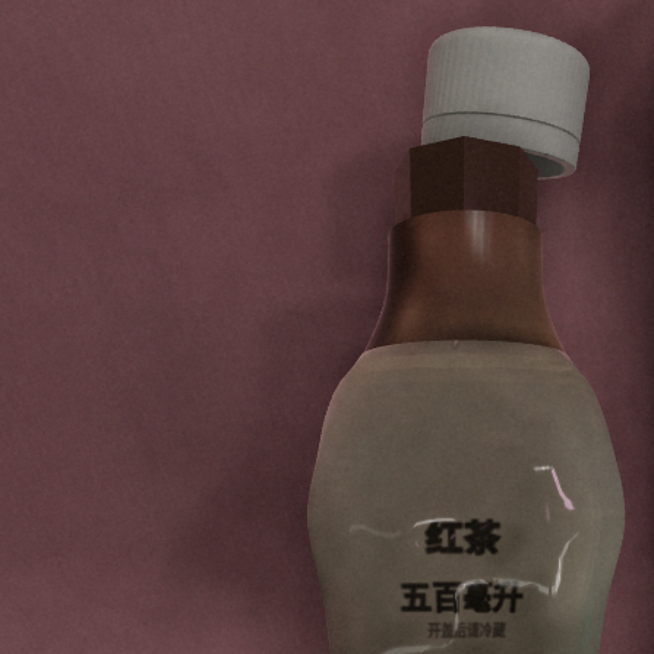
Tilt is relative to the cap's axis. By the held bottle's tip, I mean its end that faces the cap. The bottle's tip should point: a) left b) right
b
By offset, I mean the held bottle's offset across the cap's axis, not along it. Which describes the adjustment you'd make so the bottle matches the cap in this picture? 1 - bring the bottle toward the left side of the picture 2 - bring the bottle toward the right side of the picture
2
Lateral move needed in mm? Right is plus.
5.9 mm
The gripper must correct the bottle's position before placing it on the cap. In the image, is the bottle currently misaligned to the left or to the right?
To the left
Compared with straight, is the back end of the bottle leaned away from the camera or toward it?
Toward the camera
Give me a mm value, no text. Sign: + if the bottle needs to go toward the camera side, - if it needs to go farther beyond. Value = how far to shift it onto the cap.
-16.8
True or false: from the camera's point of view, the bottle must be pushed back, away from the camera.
True
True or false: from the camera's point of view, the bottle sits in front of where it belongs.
True
